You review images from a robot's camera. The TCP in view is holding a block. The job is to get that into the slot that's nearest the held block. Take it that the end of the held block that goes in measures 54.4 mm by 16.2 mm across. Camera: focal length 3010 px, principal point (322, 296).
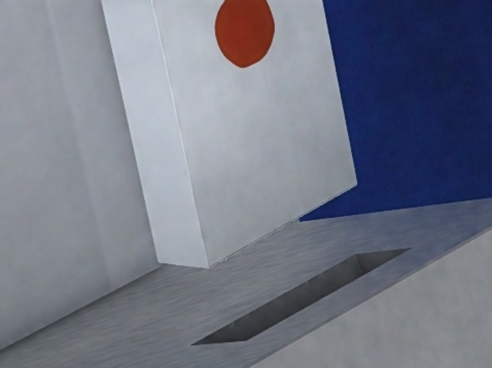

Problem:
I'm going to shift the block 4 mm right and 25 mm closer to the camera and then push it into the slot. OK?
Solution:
No. Tilt the block's back end 7 deg left and 8 deg farther from the camera, pivoting on its leading end. Then make that move, and slide it straight in.

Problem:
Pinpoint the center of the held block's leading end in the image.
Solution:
(259, 223)

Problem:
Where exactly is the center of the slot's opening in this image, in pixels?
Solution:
(303, 295)

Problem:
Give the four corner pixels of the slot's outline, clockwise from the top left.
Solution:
(189, 345), (355, 254), (412, 247), (246, 340)

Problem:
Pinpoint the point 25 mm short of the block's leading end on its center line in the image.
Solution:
(239, 123)

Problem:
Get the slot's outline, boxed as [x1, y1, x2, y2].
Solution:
[189, 247, 412, 345]

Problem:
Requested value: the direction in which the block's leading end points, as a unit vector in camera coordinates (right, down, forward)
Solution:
[0.18, 0.92, 0.34]

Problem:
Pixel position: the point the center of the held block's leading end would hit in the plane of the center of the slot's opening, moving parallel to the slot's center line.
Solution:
(279, 280)

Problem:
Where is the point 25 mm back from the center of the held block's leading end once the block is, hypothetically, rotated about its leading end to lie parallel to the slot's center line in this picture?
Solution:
(226, 123)

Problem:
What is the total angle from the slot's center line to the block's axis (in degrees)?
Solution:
11
